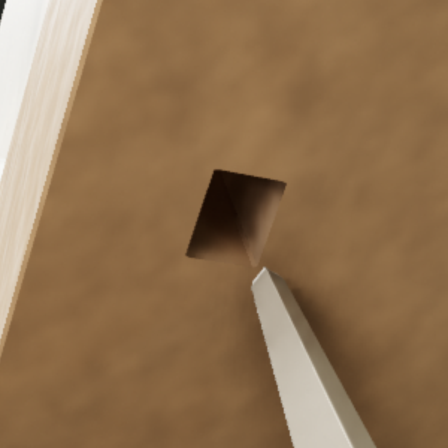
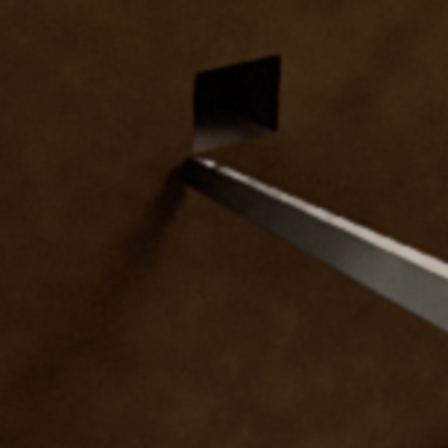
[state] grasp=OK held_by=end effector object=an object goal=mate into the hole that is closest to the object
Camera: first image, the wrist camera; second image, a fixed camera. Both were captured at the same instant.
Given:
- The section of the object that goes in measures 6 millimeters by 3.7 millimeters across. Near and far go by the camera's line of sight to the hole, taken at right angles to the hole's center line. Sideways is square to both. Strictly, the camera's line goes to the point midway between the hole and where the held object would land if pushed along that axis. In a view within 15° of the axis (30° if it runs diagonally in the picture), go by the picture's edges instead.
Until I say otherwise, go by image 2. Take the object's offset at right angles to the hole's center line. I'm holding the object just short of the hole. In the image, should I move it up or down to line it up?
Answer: up
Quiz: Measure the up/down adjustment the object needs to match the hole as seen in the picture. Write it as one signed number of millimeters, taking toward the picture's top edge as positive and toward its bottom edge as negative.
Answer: +7 mm
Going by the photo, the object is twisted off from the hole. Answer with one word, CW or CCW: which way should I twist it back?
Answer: CCW
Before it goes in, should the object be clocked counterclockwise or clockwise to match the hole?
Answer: counterclockwise
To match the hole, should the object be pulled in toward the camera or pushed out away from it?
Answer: Pushed out
